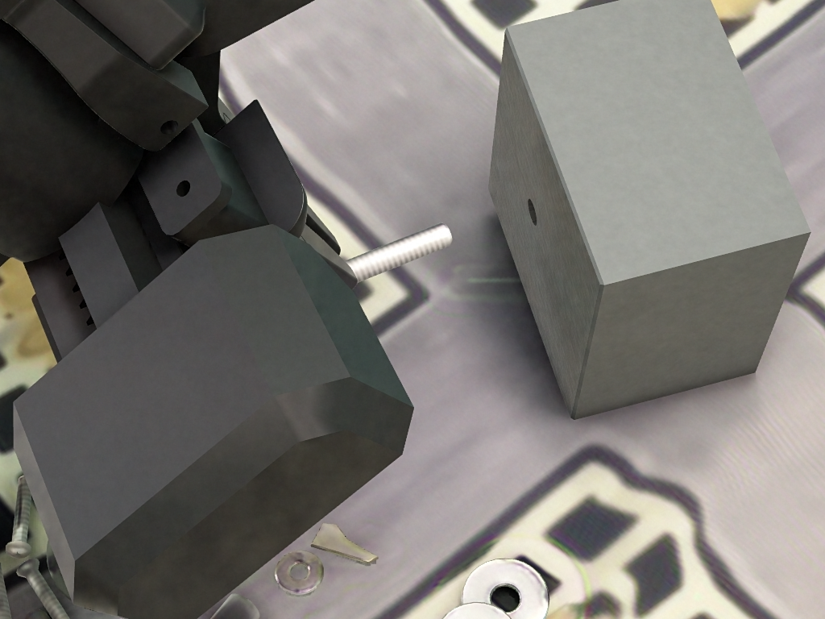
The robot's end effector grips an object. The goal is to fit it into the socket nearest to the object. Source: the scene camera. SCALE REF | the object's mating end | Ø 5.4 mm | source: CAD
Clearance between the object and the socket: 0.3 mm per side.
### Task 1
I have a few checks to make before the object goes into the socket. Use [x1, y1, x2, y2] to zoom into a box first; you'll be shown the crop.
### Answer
[280, 130, 620, 470]
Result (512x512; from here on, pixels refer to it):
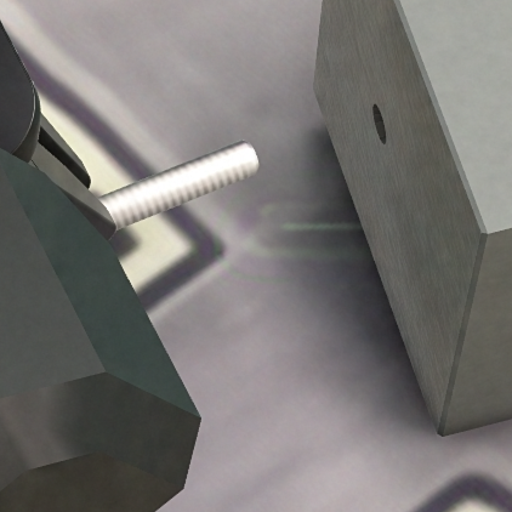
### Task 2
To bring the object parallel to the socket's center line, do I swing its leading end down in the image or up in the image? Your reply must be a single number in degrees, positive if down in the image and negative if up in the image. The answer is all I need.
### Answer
8
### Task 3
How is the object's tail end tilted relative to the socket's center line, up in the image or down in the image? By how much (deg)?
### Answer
8° down
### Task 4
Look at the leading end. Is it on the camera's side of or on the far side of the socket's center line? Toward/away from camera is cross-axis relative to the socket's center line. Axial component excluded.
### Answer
Far side
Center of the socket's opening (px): x=379, y=124
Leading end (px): x=253, y=155
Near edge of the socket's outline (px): x=383, y=122
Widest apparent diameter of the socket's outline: 42 px
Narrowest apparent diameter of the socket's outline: 9 px
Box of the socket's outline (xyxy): [372, 103, 386, 144]
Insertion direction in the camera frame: [0.96, -0.24, 0.14]
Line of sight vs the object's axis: 79°
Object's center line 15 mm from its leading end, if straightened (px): x=154, y=179
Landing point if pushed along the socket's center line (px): x=374, y=124
